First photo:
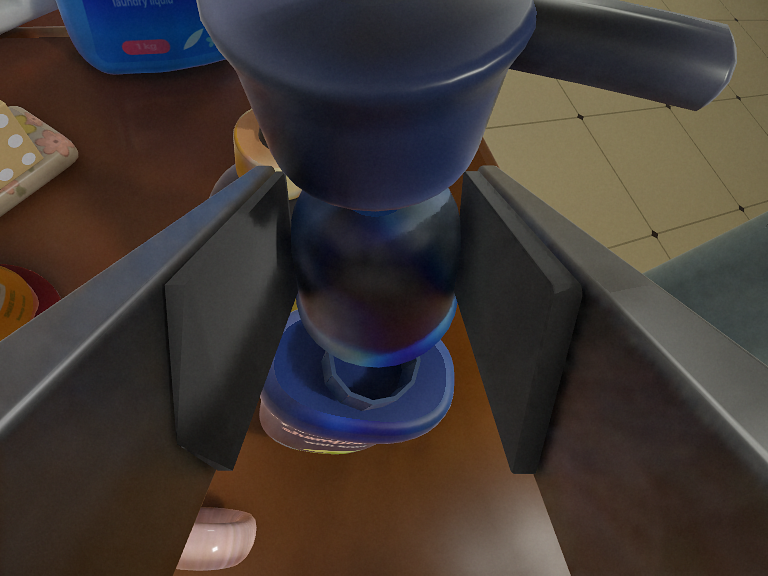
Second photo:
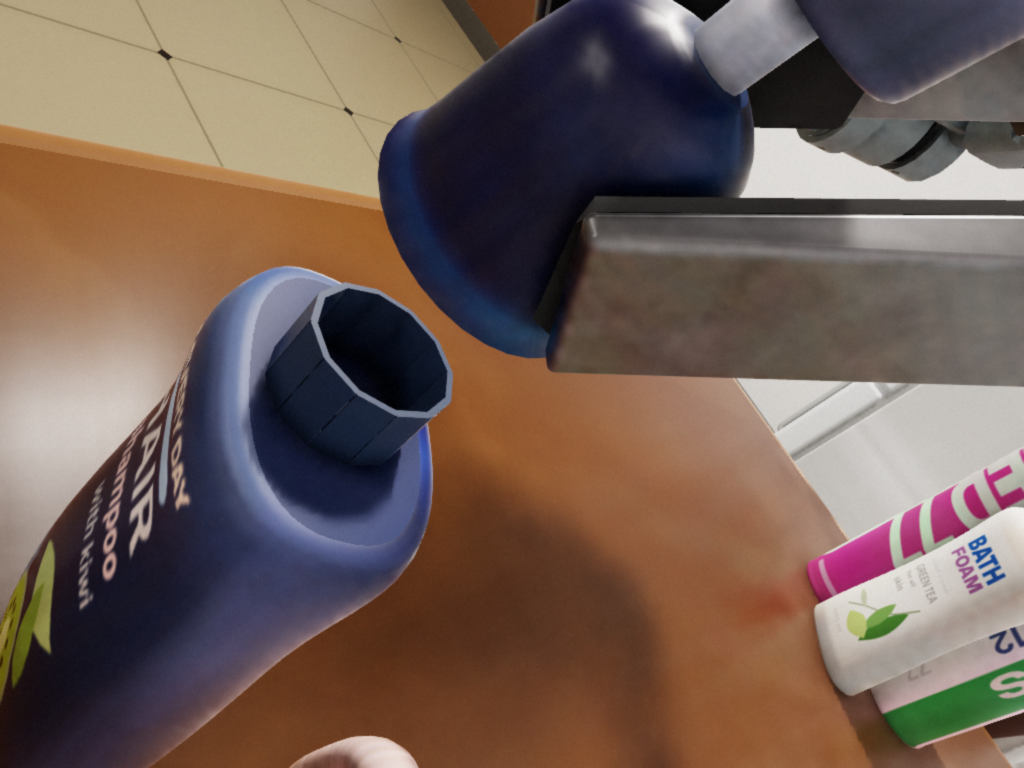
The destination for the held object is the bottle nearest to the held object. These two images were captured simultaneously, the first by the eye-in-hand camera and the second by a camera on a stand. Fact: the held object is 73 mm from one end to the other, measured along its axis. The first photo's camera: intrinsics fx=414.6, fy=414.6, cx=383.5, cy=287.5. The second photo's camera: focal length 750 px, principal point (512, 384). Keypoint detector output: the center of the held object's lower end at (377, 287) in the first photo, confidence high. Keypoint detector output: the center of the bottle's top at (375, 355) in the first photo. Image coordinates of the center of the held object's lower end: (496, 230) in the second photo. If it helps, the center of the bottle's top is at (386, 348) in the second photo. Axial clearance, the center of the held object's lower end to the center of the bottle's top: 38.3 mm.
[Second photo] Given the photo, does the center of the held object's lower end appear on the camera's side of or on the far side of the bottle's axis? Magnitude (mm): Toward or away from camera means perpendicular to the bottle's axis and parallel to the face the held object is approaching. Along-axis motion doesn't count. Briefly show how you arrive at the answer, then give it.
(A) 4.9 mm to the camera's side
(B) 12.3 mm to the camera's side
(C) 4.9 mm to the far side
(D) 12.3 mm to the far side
The second photo: leading end at (496, 230), bottle at (386, 348)
The first photo: leading end at (377, 287), bottle at (375, 355)
Let g be the gap along the axis, d the offset away from the second photo's camera, and s the offset to the right in the second photo
s ≈ -0.1 mm
In the second photo it looks 24.2 mm out along the axis: 0.82 g + 0.58 d = 24.2
In the first photo it looks -12.2 mm across the axis (down is positive): 0.99 d + 0.1 s = -12.2
Solving: g = 38.2 mm, d = -12.3 mm
Final answer: B

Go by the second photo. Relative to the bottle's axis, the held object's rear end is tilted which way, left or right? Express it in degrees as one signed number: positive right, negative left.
8

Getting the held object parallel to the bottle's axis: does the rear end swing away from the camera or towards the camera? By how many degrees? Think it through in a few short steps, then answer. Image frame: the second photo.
If it were straight, the held object would be seen about 67° from end-on
It's seen about 54° from end-on
Its rear end leans 67 - 54 = 13° towards the camera, so its leading end points away from the camera
Final answer: Away, 13 degrees

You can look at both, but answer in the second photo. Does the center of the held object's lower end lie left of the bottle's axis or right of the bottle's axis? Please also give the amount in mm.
Left, 0.1 mm
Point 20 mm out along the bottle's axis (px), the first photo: (392, 339)
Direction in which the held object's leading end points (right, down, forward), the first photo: [-0.01, 0.43, 0.90]
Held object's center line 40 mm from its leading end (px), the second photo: (721, 58)
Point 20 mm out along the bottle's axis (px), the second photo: (450, 280)
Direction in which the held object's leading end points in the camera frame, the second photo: [-0.66, 0.36, 0.66]
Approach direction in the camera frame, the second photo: [-0.65, 0.57, 0.51]
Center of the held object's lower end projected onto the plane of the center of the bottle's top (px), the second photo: (358, 377)
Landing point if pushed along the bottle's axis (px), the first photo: (348, 331)
